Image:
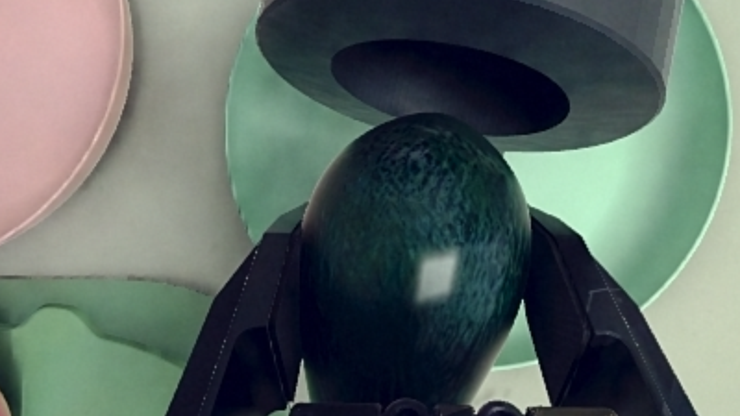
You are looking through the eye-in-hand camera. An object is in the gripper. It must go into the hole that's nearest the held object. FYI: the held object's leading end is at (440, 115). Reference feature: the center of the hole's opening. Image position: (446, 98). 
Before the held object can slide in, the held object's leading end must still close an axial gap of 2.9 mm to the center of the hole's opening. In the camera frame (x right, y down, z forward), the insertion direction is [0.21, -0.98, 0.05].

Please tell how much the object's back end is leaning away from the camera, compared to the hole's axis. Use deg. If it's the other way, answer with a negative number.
0

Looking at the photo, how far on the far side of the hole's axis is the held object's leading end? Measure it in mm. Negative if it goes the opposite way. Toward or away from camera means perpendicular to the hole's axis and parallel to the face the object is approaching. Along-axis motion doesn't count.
5

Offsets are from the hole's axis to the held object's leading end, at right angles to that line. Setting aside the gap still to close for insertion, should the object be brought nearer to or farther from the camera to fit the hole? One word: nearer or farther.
nearer

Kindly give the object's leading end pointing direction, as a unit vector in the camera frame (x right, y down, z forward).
[0.21, -0.98, 0.05]

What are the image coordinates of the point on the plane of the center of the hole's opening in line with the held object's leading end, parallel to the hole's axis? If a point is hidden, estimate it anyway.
(443, 105)

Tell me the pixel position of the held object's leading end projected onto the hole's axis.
(443, 109)
